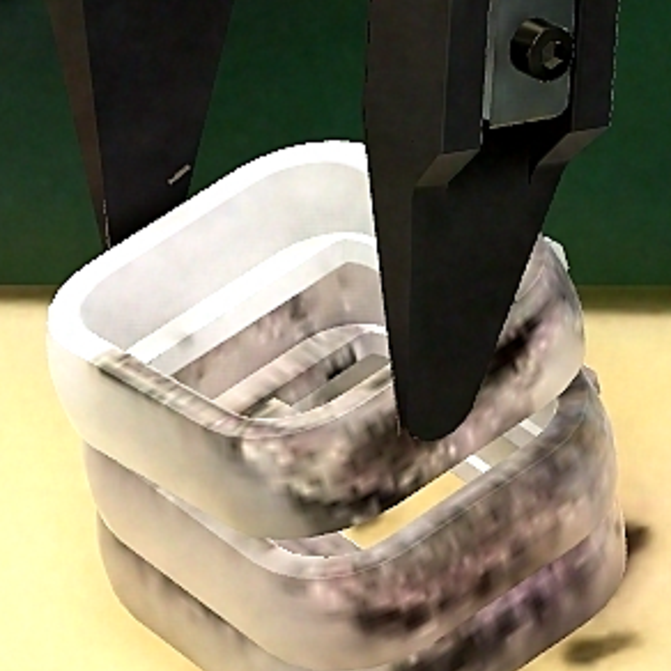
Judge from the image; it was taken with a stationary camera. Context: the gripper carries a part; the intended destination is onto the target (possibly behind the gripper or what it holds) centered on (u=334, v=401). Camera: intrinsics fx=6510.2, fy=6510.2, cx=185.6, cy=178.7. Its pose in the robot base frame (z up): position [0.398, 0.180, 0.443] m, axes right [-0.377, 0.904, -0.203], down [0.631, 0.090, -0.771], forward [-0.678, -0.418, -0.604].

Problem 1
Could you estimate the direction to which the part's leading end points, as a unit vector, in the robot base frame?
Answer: [0.07, 0.12, -0.99]

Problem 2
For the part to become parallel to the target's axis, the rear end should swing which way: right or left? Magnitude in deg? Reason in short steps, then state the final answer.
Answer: Leading end at (325,378)
10 mm back along its center line: (298,297)
If it were straight, that would be at (306,303)
The difference has a component of 6.3 px left
At about 10.05 px/mm, that's 6.3 / 10.05 = 0.6 mm
Its rear end leans asin(0.6 / 10) = 3° that way, so its leading end points right
Final answer: Right, 3°

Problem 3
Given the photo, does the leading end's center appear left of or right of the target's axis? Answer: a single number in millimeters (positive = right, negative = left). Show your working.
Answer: Leading end at (325,378), target at (334,401)
Gap along the axis ≈ 3.9 mm
Pushed straight on, it lands at (332,407)
Its miss has a component of 3.1 px left
Scale that way ≈ 9.92 px/mm
Offset = 3.1 / 9.92 = 0.3 mm
Final answer: -0.3

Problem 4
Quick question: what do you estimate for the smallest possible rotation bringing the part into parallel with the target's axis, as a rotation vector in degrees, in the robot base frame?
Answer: [-7, 4, 0]

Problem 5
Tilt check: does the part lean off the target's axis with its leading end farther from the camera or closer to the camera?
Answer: Closer

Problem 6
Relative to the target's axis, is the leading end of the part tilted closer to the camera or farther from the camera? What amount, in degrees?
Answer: Closer, 7°

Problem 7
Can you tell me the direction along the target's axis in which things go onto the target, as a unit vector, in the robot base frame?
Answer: [0.00, 0.00, -1.00]

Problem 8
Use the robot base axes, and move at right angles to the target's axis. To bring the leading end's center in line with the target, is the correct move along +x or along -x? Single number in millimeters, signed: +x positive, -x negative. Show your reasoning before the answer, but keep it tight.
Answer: Move right ≈ 0.3 mm, along [-0.51, 0.86, 0.00]
Move farther from the camera ≈ 0.8 mm, along [-0.86, -0.51, 0.00]
x: 0.3 × -0.51 + 0.8 × -0.86 = -0.8 mm
Final answer: -0.8

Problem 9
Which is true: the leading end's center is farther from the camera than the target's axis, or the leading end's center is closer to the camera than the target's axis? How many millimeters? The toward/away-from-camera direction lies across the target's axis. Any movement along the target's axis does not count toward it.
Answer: Closer, 0.8 mm

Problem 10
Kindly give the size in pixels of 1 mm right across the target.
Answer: 9.9

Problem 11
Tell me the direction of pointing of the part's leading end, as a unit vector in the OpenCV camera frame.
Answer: [0.28, 0.82, 0.50]

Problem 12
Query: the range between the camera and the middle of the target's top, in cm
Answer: 65.7 cm
